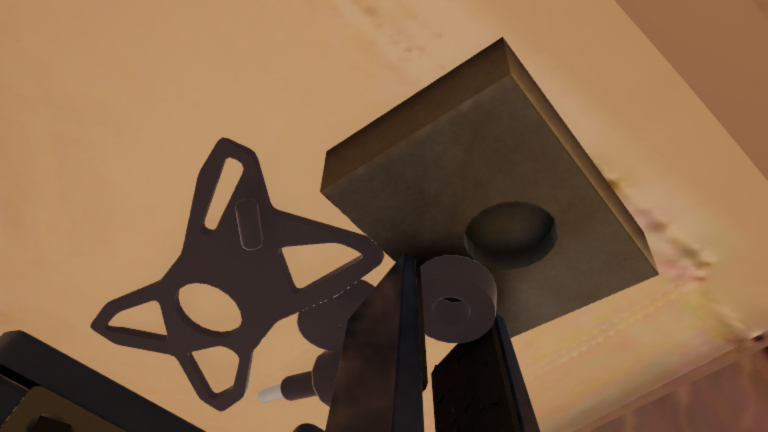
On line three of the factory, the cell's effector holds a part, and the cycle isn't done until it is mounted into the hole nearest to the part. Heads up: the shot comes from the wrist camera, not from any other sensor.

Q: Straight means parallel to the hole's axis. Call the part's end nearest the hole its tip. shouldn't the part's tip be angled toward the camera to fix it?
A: yes

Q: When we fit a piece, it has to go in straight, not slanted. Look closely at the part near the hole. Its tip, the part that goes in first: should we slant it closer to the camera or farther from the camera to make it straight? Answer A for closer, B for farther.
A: A

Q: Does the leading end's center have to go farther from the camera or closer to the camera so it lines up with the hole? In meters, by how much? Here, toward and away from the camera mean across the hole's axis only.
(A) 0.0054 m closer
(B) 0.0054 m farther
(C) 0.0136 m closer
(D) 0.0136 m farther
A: C

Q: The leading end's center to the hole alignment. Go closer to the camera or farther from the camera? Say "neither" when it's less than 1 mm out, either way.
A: closer

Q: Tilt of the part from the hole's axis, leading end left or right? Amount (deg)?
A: right, 6.2°

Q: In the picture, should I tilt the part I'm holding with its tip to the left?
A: Yes

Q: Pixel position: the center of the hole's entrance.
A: [510, 237]

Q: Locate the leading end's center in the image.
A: [454, 287]

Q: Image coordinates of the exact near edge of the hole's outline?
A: [508, 201]

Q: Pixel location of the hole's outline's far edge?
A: [512, 269]

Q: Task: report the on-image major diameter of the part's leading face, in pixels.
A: 85 px

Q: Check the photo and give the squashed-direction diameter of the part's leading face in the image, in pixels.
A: 64 px

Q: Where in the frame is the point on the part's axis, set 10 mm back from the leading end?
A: [451, 312]

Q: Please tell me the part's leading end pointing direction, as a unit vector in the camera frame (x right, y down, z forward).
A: [0.16, -0.57, 0.81]

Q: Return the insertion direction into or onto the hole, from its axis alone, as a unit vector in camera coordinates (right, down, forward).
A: [0.03, -0.66, 0.75]

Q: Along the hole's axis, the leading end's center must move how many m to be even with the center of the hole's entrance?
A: 0.0034 m

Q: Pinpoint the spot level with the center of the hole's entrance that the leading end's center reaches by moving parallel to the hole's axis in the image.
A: [453, 278]
